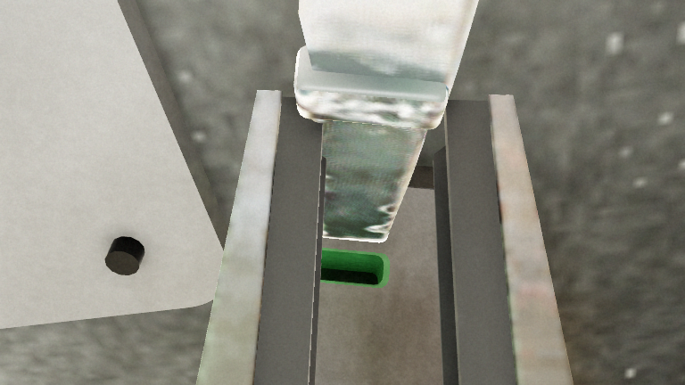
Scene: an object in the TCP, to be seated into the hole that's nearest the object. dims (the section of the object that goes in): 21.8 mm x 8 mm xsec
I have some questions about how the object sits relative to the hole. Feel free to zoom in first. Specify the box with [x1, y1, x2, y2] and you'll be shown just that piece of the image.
[230, 130, 420, 320]
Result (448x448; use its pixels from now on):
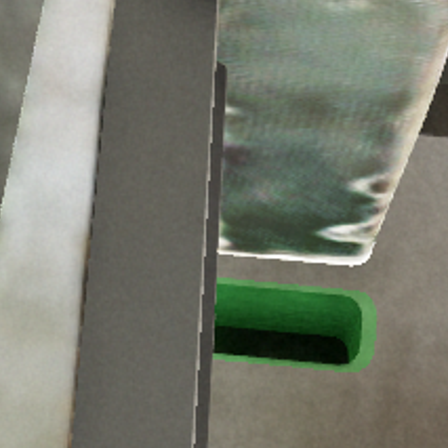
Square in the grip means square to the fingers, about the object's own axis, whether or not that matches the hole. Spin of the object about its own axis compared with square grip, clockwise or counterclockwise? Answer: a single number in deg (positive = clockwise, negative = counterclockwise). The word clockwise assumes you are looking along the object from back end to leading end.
3
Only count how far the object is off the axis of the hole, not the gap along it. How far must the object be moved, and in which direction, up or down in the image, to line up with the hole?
7 mm down
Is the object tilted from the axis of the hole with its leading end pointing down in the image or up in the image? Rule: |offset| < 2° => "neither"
neither
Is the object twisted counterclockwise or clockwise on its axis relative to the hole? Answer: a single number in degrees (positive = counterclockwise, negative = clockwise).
1
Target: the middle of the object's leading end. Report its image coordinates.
[288, 233]
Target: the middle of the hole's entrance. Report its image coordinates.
[277, 324]
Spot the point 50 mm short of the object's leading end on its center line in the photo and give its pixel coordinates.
[304, 111]
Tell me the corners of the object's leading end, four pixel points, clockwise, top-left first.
[209, 198], [371, 213], [367, 269], [204, 255]
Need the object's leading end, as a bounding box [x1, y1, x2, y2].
[204, 198, 371, 269]
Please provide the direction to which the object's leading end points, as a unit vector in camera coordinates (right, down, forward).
[-0.02, 0.29, 0.96]
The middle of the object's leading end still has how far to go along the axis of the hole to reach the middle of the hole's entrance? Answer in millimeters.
Can't tell exactly when looking along the axis: probably 17 to 41 mm. A side view would settle it.
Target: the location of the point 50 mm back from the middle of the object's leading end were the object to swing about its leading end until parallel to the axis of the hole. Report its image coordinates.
[299, 110]
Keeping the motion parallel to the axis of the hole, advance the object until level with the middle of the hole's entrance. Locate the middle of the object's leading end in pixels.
[284, 276]
